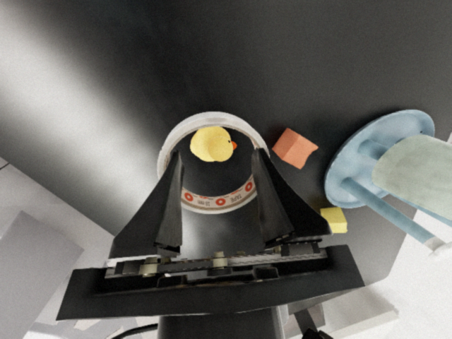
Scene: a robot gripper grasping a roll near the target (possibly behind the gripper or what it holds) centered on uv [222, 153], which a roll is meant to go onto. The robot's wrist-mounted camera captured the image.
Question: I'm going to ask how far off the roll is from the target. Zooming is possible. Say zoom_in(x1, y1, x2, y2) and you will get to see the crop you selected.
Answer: zoom_in(140, 50, 310, 220)
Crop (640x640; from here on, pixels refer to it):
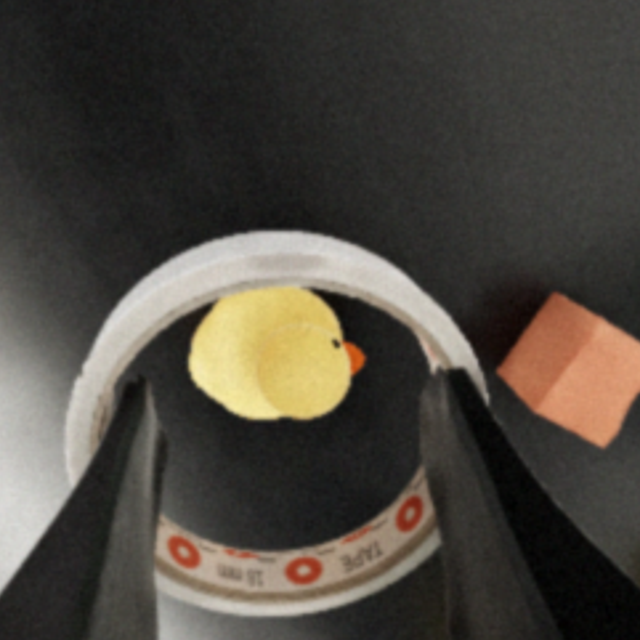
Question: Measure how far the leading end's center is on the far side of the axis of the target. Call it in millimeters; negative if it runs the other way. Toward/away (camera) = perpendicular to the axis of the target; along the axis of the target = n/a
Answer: -4.8
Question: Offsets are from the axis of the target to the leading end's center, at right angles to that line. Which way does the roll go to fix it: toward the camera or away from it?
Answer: Away from the camera, 4.8 mm.
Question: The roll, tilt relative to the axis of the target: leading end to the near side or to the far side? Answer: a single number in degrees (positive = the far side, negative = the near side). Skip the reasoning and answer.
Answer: 0
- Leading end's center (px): (281, 427)
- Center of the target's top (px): (309, 389)
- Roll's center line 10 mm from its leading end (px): (286, 448)
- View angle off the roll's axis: 29°
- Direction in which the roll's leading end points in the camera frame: [-0.16, -0.51, 0.84]
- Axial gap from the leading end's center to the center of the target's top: 25.3 mm
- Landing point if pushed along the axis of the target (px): (272, 383)
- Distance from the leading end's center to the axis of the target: 10.6 mm
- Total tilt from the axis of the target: 1°
